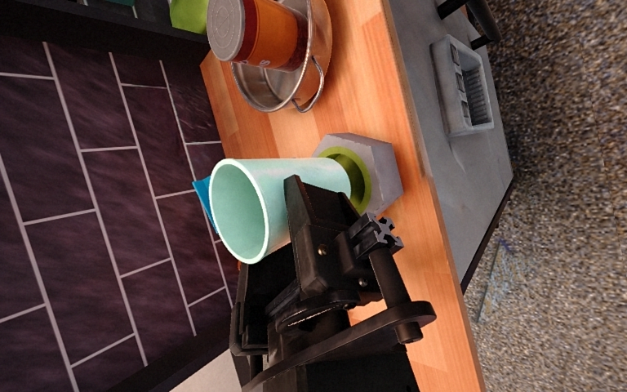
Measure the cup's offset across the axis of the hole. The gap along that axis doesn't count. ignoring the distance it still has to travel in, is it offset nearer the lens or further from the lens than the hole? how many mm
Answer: nearer the lens, 2.4 mm

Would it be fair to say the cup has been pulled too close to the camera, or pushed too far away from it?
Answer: pulled

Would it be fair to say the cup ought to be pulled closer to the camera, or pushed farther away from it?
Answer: pushed
